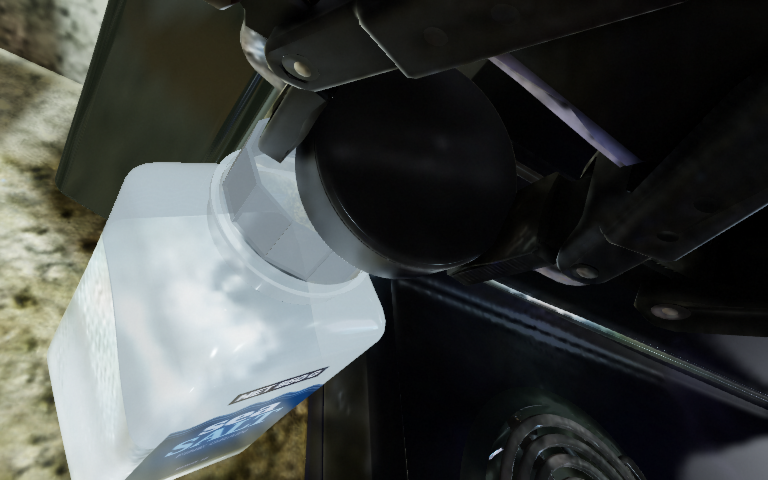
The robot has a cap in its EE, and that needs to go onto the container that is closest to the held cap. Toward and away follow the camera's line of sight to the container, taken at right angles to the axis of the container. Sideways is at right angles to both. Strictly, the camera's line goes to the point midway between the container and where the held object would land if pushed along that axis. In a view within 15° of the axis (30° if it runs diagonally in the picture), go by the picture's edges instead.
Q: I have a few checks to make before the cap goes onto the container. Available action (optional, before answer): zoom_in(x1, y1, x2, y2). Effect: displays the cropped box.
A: zoom_in(160, 0, 550, 390)
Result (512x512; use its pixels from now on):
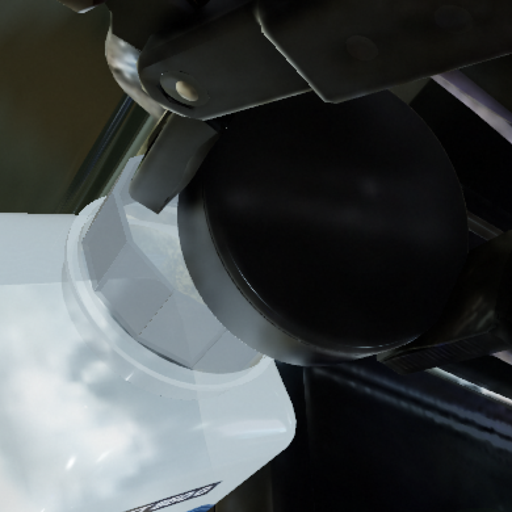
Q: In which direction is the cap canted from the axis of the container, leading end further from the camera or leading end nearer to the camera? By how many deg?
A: Further, 27°
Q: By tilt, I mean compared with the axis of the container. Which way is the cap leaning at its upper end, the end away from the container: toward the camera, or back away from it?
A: Toward the camera
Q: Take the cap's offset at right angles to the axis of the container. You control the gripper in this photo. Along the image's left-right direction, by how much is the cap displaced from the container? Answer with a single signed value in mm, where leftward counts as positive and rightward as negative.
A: -13 mm
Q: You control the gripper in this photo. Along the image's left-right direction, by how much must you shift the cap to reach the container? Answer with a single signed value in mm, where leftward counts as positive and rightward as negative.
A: +13 mm
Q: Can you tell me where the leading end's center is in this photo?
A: (304, 233)
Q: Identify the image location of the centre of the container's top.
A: (223, 234)
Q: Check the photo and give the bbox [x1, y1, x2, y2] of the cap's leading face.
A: [176, 109, 415, 366]
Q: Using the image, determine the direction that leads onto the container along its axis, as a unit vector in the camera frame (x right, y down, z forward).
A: [-0.57, 0.57, 0.59]
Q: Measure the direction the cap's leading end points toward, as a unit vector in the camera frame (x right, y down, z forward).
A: [-0.43, 0.22, 0.88]
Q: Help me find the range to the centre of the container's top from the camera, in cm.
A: 14.7 cm
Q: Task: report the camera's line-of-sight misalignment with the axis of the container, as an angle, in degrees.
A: 55°
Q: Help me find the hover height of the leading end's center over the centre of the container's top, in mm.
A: 13 mm
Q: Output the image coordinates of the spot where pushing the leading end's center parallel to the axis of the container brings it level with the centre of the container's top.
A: (270, 271)
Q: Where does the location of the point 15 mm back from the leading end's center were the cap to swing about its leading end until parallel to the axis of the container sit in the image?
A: (349, 183)
